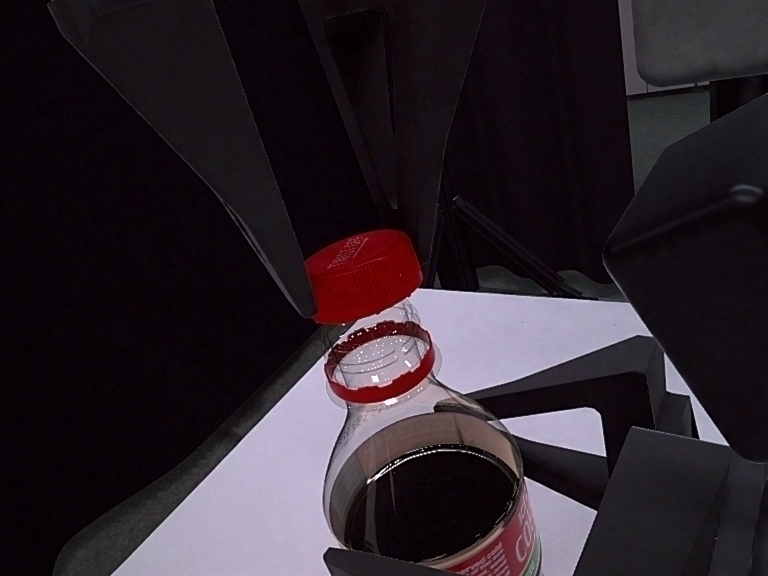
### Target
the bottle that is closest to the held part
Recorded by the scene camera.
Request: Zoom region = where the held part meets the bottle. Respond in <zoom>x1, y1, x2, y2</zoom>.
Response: <zoom>260, 190, 480, 410</zoom>
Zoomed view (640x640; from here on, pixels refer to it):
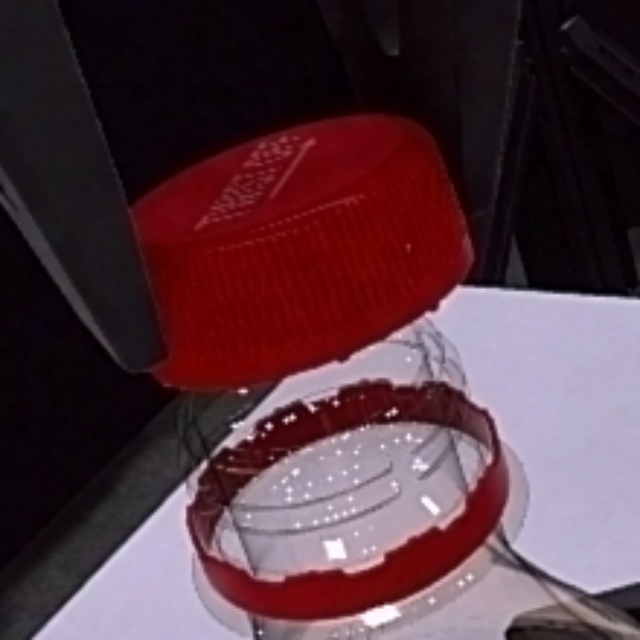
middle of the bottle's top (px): [305, 373]
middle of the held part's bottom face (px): [310, 307]
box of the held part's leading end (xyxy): [149, 231, 473, 394]
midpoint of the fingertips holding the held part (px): [292, 271]
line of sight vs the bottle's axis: 61°
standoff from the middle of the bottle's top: 7 mm
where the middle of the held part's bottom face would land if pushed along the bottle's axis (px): [333, 374]

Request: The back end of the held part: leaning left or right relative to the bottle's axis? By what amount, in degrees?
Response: left, 1°

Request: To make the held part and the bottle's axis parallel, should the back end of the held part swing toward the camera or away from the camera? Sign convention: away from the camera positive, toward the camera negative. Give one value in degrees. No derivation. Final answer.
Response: -7

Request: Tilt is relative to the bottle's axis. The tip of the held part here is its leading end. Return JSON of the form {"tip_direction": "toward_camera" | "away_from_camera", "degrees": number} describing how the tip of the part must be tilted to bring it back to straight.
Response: {"tip_direction": "away_from_camera", "degrees": 7}
